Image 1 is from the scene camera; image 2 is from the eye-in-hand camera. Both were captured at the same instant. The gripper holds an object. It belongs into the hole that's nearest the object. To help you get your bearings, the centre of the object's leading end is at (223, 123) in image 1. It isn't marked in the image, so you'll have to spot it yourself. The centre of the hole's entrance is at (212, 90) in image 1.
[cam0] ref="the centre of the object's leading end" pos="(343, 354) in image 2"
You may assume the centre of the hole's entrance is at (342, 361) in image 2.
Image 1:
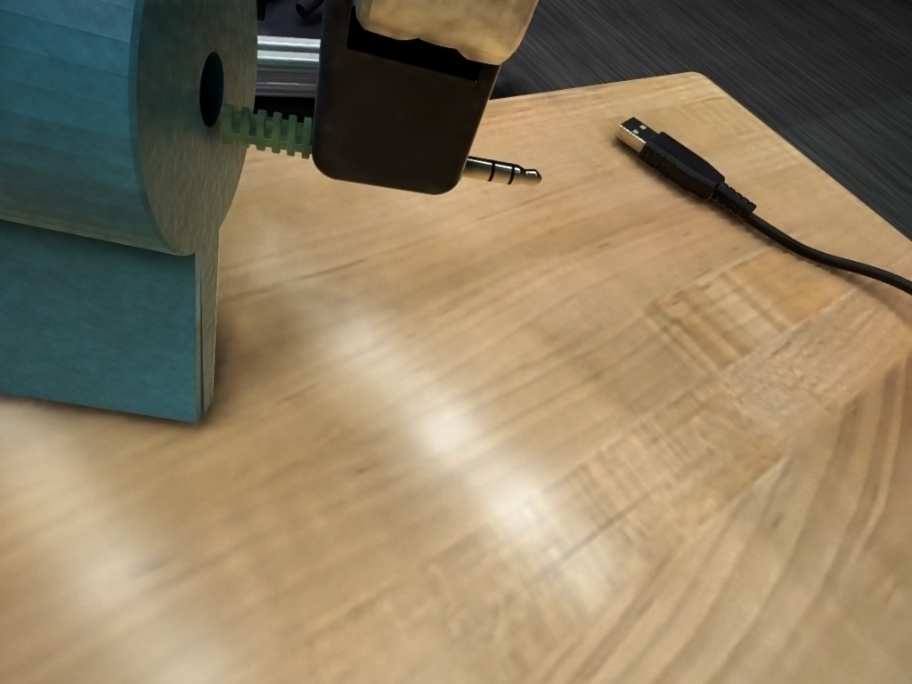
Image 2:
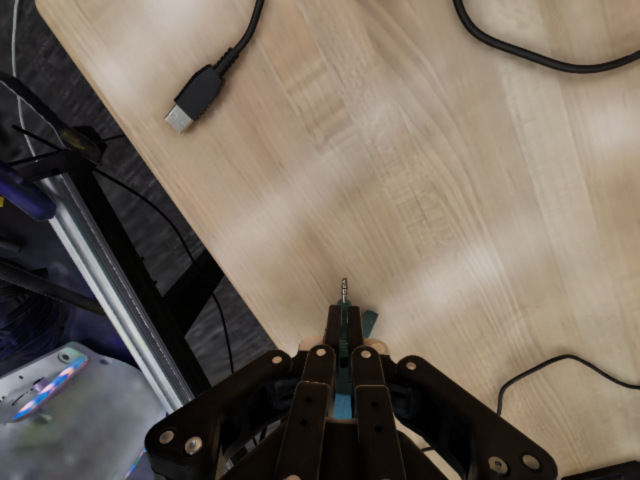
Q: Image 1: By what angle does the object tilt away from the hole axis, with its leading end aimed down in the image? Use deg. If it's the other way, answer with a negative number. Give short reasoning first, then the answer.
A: Leading end at (223, 123)
50 mm back along its center line: (534, 178)
If it were straight, that would be at (543, 202)
The difference has a component of 20.8 px up in the image
At about 6.25 px/mm, that's 20.8 / 6.25 = 3.3 mm
Its tail end leans asin(3.3 / 50) = 4° that way, so its leading end points down in the image
=> +4

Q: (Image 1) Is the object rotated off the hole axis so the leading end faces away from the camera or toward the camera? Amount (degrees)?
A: Toward, 8 degrees

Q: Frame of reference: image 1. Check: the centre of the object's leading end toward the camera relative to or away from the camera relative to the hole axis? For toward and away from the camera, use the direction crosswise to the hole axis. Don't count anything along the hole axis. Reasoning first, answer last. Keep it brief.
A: Image 1: leading end at (223, 123), hole at (212, 90)
Image 2: leading end at (343, 354), hole at (342, 361)
Let g be the gap along the axis, d the offset away from image 1's camera, and s the offset downward in image 1
s ≈ 4.0 mm
In image 1 it looks 1.8 mm out along the axis: 0.95 g + 0.3 d - 0.01 s = 1.8
In image 2 it looks -0.2 mm across the axis (right is positive): -0.89 d + 0.46 s = -0.2
Solving: g = 1.2 mm, d = 2.3 mm
=> Away
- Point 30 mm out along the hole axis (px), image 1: (421, 143)
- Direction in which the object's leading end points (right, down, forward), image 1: [-0.96, -0.08, -0.28]
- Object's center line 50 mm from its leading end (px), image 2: (344, 279)
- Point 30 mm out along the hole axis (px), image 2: (351, 319)
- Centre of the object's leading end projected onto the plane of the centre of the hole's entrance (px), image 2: (343, 355)
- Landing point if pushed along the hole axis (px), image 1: (214, 121)
